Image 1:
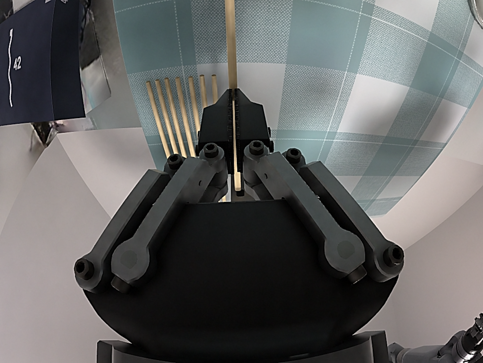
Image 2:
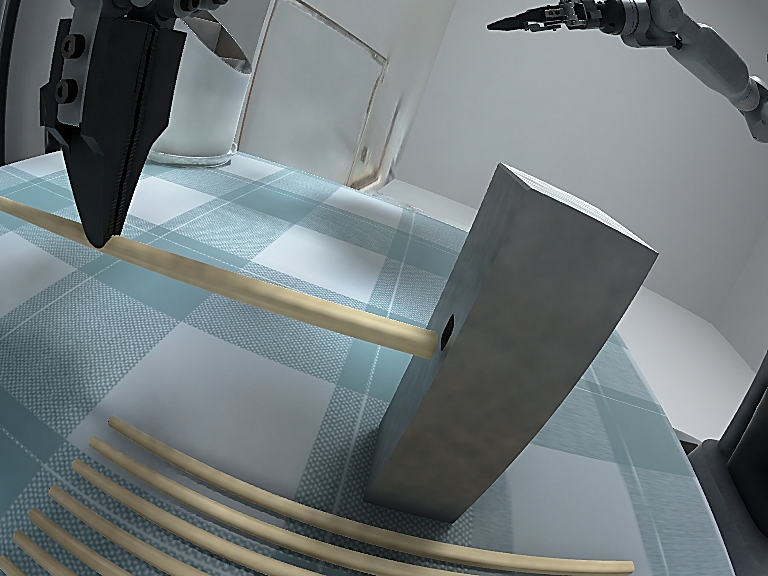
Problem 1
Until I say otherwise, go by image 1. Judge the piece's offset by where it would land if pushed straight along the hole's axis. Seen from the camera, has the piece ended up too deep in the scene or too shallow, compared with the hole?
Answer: Too deep
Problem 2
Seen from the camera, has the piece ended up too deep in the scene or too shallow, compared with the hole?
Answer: Too deep
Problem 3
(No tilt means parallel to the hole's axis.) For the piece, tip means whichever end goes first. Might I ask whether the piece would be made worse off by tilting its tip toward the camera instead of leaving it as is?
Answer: Yes
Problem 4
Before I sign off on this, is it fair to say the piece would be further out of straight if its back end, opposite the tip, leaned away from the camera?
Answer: Yes
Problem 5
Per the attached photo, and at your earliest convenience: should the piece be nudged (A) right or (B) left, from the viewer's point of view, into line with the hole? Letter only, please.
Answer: A
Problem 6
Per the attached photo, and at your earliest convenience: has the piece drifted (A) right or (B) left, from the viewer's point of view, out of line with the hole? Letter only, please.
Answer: B
